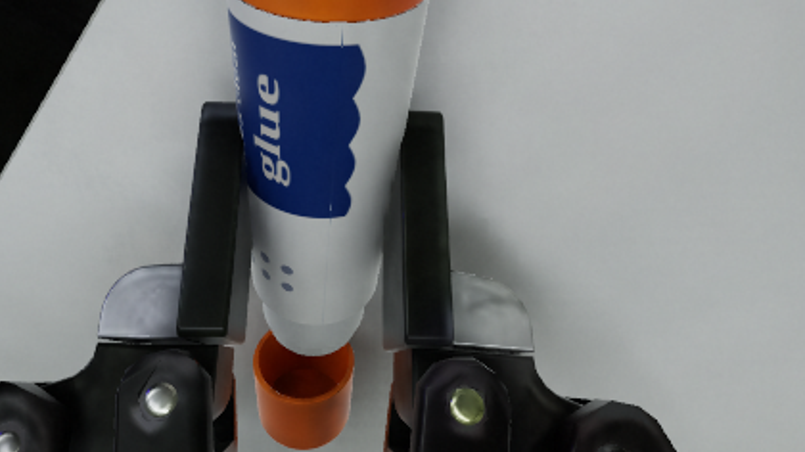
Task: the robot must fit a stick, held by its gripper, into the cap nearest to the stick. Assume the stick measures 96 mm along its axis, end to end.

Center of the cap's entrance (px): (303, 357)
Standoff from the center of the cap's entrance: 20 mm

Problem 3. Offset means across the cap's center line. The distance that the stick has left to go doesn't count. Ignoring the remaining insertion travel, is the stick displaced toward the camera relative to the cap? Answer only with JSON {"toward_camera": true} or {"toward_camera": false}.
{"toward_camera": true}
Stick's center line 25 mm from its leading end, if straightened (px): (313, 237)
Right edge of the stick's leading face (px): (356, 316)
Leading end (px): (313, 316)
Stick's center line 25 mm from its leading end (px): (316, 247)
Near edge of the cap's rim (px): (303, 398)
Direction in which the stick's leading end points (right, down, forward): [-0.04, 0.72, 0.69]

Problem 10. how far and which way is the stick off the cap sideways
2 mm right

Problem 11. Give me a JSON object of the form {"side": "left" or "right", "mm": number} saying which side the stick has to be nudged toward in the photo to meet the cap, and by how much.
{"side": "left", "mm": 2}
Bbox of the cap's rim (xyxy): [258, 321, 348, 398]

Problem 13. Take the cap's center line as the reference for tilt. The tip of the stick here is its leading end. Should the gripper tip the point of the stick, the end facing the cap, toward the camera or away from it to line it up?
Toward the camera

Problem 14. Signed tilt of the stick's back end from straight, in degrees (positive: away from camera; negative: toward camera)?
-7°

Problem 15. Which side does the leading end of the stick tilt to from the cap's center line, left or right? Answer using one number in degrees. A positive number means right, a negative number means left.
-1

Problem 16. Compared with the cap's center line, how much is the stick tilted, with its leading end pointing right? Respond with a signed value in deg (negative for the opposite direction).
-1
